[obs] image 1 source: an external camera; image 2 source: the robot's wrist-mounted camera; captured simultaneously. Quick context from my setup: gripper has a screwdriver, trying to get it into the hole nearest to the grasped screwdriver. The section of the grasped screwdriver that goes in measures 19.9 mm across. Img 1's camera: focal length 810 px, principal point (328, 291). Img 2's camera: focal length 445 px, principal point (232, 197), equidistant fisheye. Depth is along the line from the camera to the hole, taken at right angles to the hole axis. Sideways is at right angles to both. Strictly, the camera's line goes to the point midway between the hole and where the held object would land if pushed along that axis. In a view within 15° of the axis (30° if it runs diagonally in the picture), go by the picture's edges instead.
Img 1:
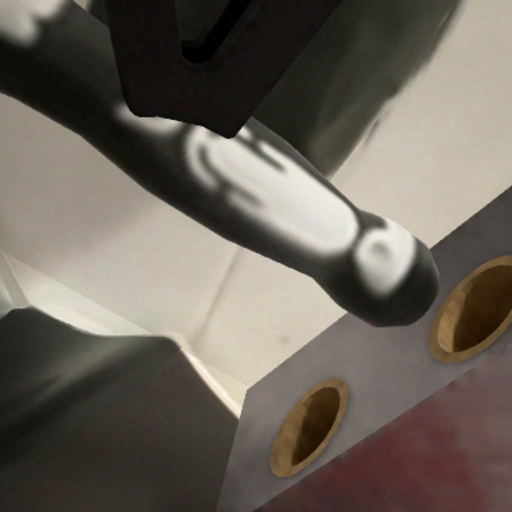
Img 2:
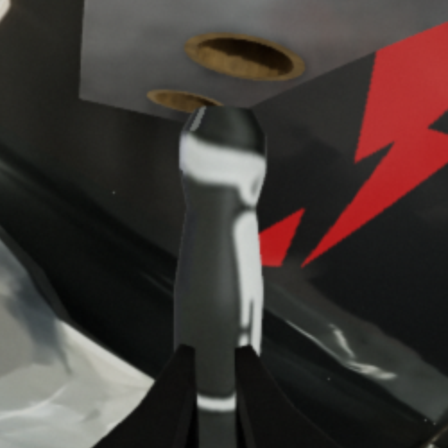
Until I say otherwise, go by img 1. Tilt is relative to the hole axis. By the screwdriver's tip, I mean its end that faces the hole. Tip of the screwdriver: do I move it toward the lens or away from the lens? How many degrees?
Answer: Toward the lens, 8°

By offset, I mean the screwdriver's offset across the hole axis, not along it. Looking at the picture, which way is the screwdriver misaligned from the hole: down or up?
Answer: Down

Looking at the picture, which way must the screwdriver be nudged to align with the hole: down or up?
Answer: Up

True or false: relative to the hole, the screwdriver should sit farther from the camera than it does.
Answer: False

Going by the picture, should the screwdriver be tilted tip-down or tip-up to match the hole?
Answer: tip-down
